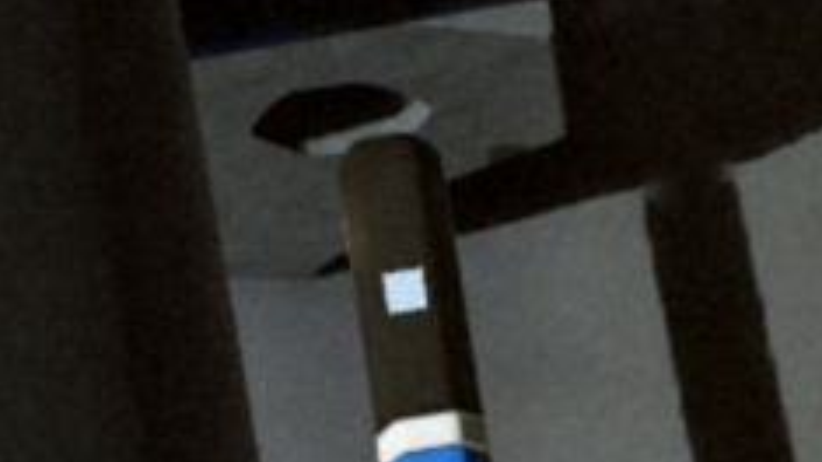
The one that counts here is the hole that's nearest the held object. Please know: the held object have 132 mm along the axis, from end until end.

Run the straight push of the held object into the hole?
No. Move the held object 3.1 mm to the left. Then slide it straight in.
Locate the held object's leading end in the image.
x=385, y=142
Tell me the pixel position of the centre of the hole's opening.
x=340, y=120
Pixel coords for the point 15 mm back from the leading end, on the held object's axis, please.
x=414, y=327
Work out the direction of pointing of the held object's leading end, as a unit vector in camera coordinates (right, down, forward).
[-0.18, -0.95, 0.24]
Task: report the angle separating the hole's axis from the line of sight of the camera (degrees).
67°
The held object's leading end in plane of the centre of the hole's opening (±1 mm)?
no
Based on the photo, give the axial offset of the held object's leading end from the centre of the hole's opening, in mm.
2.9 mm
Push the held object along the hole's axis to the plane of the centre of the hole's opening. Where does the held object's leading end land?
x=380, y=107
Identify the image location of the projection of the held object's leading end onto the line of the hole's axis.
x=345, y=155
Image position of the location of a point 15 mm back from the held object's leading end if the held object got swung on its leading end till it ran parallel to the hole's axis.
x=411, y=329
